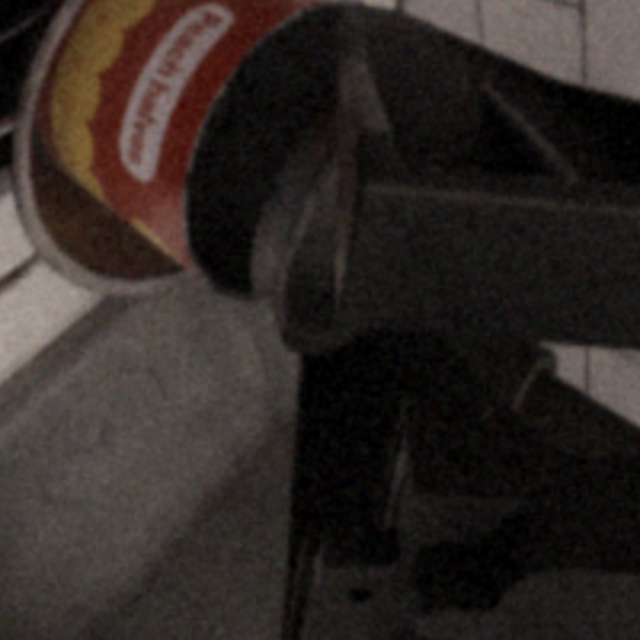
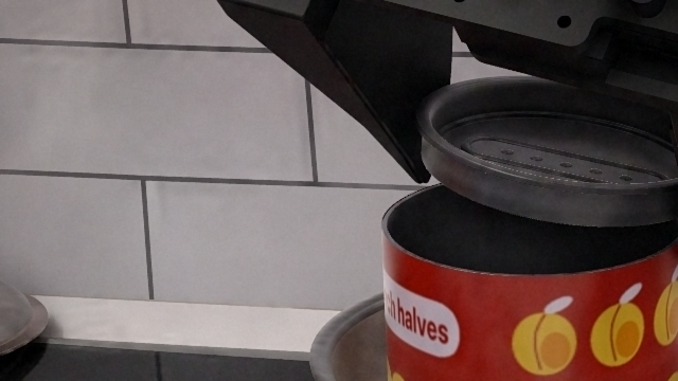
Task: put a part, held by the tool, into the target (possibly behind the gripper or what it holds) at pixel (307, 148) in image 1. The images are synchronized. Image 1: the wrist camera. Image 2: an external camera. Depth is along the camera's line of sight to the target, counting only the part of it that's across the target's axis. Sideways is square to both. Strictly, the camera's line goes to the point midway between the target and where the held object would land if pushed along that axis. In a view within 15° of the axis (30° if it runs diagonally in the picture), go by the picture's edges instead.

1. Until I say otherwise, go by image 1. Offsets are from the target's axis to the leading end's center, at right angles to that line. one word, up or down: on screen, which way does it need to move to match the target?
up

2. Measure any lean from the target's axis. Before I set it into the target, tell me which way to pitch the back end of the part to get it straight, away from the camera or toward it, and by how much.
Toward the camera by 6.7°

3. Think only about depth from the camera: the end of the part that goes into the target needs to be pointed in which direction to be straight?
Away from the camera

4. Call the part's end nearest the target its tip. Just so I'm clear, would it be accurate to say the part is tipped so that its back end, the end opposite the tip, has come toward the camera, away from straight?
No

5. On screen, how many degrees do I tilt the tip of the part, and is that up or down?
5.4°, down

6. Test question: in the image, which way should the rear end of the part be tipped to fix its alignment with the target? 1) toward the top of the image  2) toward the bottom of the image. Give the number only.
1

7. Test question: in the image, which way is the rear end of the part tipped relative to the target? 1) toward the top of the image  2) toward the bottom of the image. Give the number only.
2

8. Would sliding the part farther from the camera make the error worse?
Yes

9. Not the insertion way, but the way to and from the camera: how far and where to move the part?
7 mm closer to the camera
